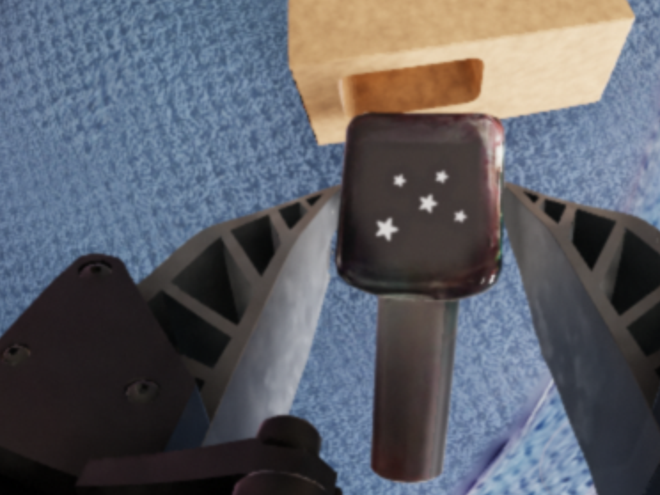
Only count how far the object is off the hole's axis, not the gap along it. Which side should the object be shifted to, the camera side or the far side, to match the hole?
The far side, 4.2 mm.
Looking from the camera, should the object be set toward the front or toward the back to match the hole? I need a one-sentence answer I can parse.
It should be set toward the back.
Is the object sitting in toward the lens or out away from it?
in
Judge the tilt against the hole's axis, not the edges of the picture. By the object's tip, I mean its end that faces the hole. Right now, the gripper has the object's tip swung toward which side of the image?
Right
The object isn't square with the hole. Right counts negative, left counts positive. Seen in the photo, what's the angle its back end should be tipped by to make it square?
-13°
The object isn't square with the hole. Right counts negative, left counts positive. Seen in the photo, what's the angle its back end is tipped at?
13°
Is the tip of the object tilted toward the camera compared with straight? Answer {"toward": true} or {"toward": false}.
{"toward": true}
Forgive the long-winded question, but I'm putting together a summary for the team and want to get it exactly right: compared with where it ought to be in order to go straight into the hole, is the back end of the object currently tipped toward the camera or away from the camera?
Away
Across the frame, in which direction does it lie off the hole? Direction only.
right
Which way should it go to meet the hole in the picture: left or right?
Left
